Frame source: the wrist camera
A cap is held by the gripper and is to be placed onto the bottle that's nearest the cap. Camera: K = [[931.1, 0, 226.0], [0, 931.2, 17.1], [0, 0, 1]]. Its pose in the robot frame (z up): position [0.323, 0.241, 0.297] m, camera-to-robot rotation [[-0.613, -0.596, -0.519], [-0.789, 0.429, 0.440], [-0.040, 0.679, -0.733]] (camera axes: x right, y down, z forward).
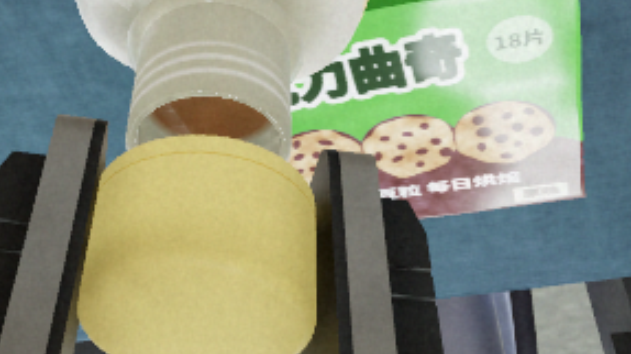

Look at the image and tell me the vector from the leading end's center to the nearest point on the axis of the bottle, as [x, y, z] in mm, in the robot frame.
[-3.7, 3.3, 0.0]
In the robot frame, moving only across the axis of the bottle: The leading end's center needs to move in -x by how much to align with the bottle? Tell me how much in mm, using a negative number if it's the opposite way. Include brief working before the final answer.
Move right ≈ -0.1 mm, along [-0.66, -0.75, 0.00]
Move away from the camera ≈ 5.0 mm, along [-0.75, 0.66, 0.00]
x: -0.1 × -0.66 + 5.0 × -0.75 = -3.7 mm
=> 3.7
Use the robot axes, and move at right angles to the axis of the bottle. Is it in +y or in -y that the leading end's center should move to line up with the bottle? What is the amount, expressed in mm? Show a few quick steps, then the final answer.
Move right ≈ -0.1 mm, along [-0.66, -0.75, 0.00]
Move away from the camera ≈ 5.0 mm, along [-0.75, 0.66, 0.00]
y: -0.1 × -0.75 + 5.0 × 0.66 = 3.4 mm
=> +y, 3.4 mm
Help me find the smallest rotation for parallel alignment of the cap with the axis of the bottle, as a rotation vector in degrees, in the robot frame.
[0, 0, 0]
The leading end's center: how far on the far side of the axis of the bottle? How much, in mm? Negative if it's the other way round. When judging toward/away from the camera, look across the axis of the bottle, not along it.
-5.0
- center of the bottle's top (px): (208, 146)
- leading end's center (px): (205, 204)
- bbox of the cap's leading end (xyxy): [95, 133, 314, 265]
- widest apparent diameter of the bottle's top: 166 px
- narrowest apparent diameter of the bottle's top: 106 px
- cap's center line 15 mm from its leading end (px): (197, 301)
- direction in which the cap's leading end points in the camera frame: [0.05, -0.68, 0.73]
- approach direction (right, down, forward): [0.04, -0.68, 0.73]
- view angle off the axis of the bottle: 51 deg
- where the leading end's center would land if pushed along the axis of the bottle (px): (210, 126)
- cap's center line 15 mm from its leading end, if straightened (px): (198, 301)
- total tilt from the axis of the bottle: 0 deg
